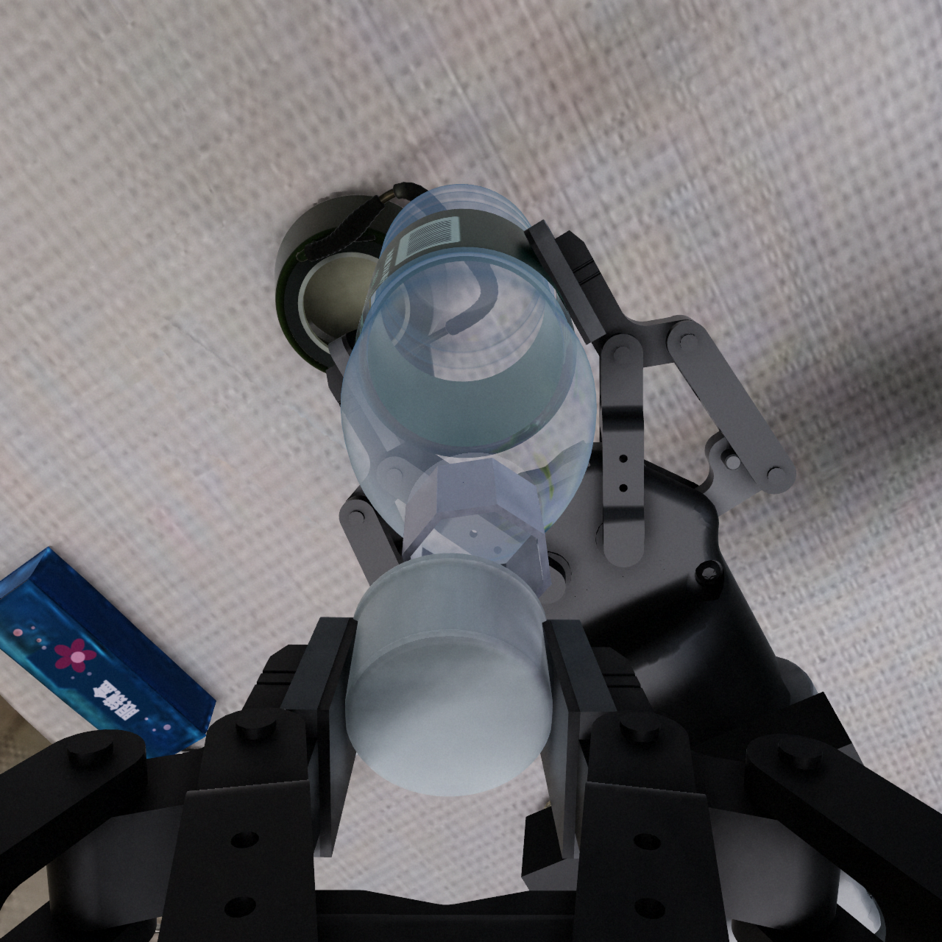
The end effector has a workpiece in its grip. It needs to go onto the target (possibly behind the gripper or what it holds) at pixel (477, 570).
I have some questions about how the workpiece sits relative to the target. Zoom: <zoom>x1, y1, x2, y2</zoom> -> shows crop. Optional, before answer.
<zoom>350, 520, 670, 840</zoom>
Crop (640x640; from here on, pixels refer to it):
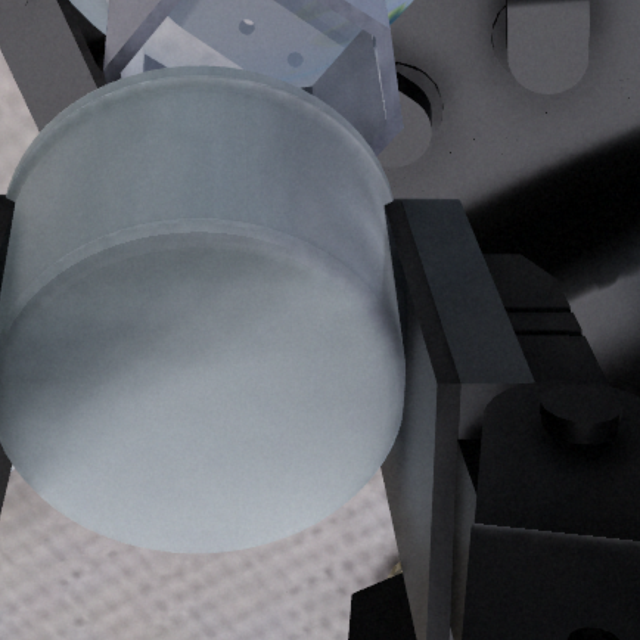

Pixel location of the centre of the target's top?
[255, 100]

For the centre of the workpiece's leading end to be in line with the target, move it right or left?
right

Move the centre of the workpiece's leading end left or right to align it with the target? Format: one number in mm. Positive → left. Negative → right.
-5

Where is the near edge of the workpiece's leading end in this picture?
[194, 63]

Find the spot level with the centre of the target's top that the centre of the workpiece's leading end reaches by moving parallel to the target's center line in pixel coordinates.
[199, 180]

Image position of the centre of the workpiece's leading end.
[199, 233]

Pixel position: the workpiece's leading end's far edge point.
[204, 387]

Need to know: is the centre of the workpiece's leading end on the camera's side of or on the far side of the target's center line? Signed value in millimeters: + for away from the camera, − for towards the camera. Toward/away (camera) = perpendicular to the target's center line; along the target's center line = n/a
+9

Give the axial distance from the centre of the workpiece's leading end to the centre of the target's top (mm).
8 mm

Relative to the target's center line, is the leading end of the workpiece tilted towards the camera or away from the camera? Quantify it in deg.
away, 2°

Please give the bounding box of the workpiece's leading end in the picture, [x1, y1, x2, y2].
[2, 63, 395, 387]

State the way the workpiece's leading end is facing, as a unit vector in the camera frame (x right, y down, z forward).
[-0.01, -0.43, 0.90]

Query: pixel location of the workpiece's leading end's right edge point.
[396, 229]

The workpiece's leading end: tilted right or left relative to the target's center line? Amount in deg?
0°
